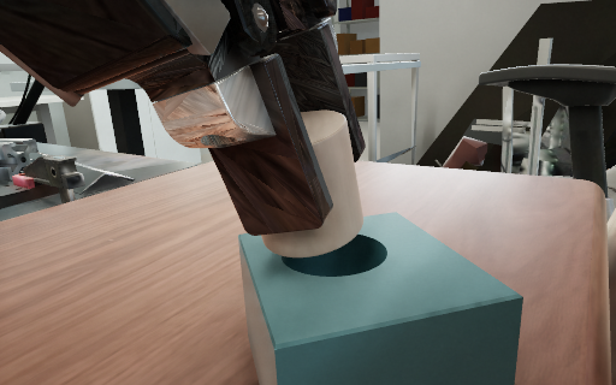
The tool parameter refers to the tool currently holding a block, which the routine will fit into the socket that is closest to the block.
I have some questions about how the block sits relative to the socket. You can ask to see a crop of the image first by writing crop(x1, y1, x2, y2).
crop(170, 95, 460, 385)
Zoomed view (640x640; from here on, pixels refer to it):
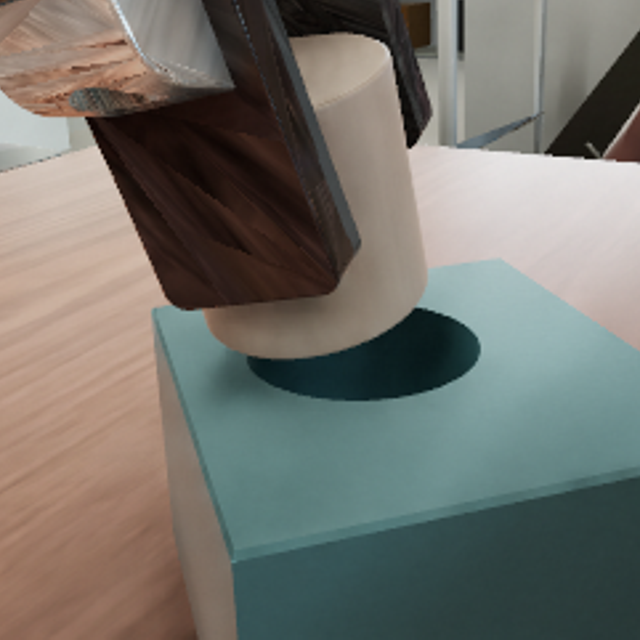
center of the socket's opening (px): [362, 346]
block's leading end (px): [316, 292]
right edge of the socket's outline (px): [479, 341]
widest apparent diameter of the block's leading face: 227 px
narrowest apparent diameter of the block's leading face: 118 px
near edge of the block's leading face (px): [320, 359]
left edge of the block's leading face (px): [206, 311]
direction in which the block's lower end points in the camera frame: [0.21, 0.87, 0.45]
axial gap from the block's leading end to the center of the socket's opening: 8.3 mm
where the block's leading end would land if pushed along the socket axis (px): [319, 352]
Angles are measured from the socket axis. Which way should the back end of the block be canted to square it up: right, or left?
It should be canted right.
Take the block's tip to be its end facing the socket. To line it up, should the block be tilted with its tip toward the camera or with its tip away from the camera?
Tilt it 11° with its tip toward the camera.
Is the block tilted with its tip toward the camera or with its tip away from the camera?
It's tilted 11° with its tip away from the camera.
